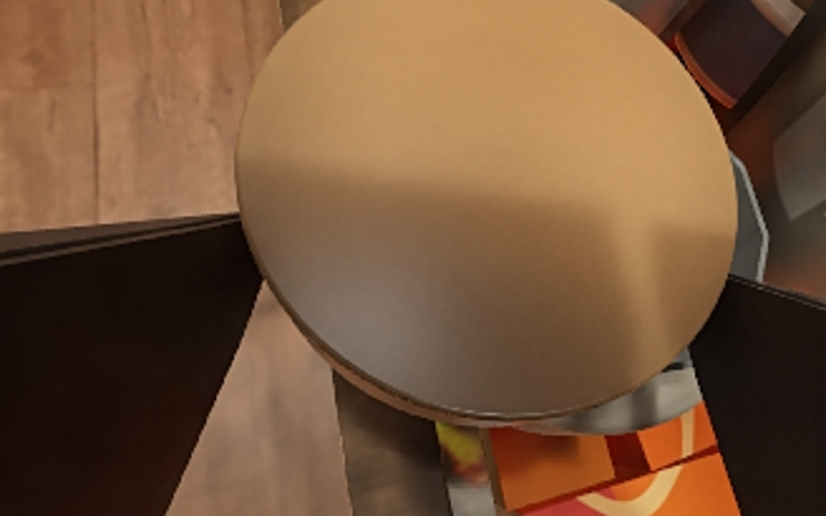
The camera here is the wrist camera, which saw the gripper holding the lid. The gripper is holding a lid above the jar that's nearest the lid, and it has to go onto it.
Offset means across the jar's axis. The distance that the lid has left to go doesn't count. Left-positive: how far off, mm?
31.5 mm
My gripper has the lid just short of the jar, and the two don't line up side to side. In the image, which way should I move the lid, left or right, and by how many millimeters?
Right, 31.5 mm
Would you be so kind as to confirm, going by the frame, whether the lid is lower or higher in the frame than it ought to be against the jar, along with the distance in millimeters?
Lower, 5.5 mm
